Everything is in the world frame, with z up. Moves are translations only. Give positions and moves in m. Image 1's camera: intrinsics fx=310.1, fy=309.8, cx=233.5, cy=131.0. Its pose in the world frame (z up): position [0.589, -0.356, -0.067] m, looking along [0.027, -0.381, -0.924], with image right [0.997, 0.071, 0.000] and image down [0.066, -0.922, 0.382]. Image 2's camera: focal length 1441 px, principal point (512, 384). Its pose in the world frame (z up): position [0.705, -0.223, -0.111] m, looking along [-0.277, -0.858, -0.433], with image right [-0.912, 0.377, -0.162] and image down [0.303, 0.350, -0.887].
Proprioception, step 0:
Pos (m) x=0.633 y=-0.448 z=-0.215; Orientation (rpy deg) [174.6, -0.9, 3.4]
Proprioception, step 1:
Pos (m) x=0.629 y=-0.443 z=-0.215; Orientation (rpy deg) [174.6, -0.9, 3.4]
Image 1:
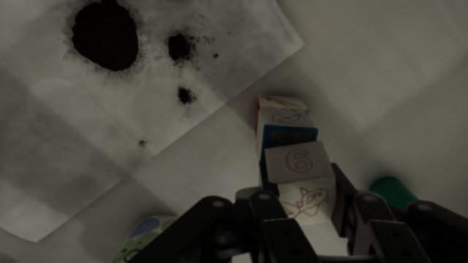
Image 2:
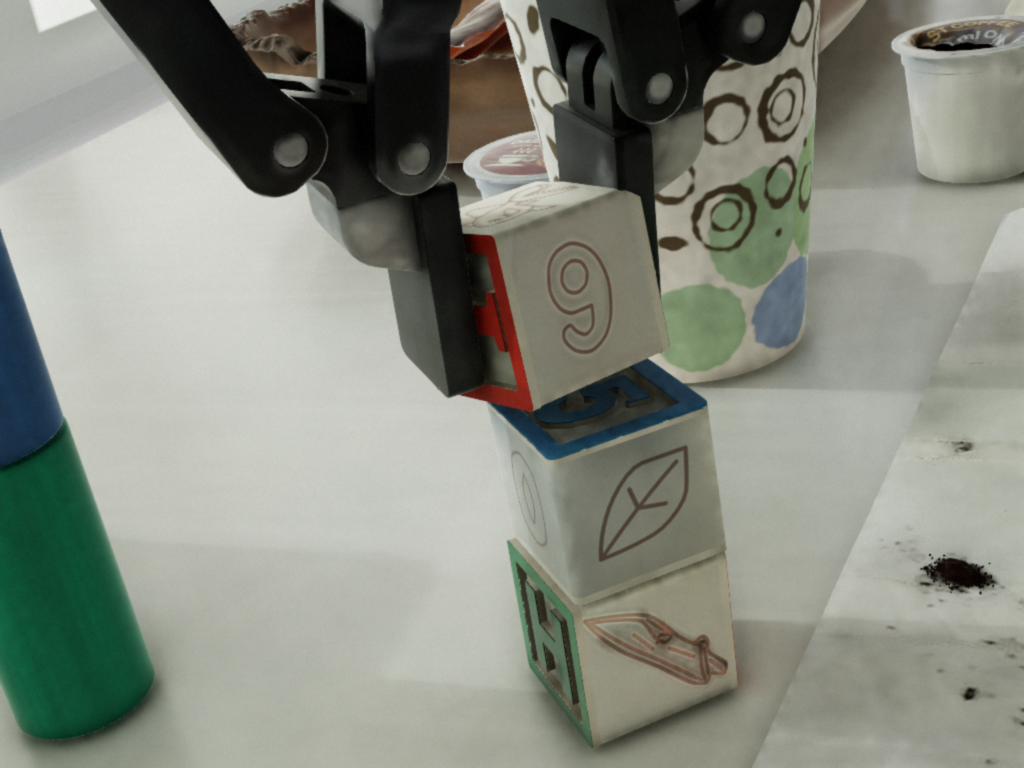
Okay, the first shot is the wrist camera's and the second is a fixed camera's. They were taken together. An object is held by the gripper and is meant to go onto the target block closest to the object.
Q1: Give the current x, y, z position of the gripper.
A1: x=0.629 y=-0.443 z=-0.215
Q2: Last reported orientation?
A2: [174.6, -0.9, 3.4]
